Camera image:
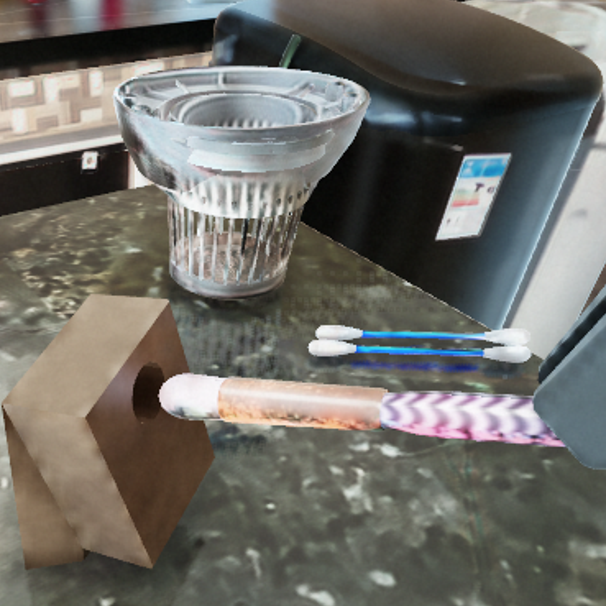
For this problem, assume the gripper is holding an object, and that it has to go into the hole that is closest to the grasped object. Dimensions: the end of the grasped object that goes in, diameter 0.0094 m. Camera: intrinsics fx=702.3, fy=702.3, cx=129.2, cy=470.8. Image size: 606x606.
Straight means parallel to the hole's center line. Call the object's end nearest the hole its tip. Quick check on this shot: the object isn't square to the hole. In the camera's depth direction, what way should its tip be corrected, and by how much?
Toward the camera, 2.0°
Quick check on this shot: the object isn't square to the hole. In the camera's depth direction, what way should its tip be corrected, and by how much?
Toward the camera, 2.0°
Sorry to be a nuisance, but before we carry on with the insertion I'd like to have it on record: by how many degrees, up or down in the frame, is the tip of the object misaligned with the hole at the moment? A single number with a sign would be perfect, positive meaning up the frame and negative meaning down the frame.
-3.8°
